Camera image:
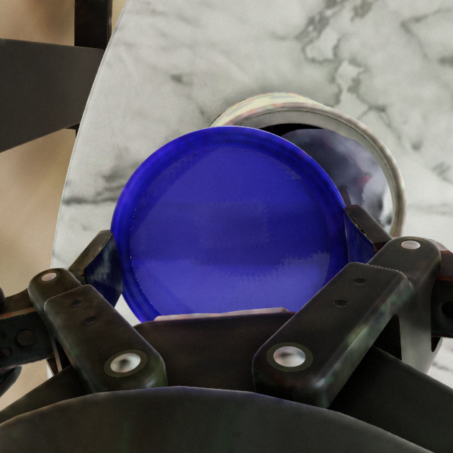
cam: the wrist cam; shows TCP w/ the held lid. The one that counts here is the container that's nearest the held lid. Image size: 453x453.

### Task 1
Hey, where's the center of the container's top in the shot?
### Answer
(288, 214)
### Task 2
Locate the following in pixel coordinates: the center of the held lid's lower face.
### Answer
(226, 244)
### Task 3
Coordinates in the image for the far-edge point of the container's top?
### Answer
(299, 315)
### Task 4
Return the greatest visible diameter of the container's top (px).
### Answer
230 px
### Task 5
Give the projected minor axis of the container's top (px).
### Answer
212 px
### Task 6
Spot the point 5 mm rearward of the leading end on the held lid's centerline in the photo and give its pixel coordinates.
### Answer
(226, 248)
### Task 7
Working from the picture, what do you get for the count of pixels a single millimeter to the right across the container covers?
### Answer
2.7
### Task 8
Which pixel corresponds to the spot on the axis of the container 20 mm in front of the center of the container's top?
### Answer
(295, 235)
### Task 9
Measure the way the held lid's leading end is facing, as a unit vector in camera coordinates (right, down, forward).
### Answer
[0.13, -0.11, 0.98]
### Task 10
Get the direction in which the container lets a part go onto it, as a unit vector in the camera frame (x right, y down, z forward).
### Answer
[0.13, -0.24, 0.96]
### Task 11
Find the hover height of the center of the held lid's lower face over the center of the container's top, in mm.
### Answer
8.5 mm
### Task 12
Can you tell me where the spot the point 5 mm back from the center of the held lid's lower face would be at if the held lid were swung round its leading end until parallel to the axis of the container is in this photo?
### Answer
(226, 250)
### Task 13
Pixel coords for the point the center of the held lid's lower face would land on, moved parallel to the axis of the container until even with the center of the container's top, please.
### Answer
(227, 235)
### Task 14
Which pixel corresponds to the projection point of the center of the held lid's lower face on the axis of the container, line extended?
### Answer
(291, 222)
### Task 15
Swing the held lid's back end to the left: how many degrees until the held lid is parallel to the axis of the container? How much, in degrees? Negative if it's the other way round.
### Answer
1
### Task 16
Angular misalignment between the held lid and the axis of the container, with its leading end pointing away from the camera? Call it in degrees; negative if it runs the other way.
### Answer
7
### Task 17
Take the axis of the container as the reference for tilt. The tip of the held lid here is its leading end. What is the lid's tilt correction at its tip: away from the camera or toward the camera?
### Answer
The tip needs 7° toward the camera.
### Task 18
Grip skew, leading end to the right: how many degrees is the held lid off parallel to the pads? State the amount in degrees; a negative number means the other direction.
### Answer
0
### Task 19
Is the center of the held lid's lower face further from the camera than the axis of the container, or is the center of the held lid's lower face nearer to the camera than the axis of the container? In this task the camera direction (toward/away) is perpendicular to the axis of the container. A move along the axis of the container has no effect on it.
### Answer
further
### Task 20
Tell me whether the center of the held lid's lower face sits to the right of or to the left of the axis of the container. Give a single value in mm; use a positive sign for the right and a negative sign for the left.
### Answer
-23.7
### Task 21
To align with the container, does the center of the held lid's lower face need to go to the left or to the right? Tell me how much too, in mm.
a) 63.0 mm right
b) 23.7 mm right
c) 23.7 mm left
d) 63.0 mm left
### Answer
b
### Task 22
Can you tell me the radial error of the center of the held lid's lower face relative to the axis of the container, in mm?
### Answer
24.4 mm
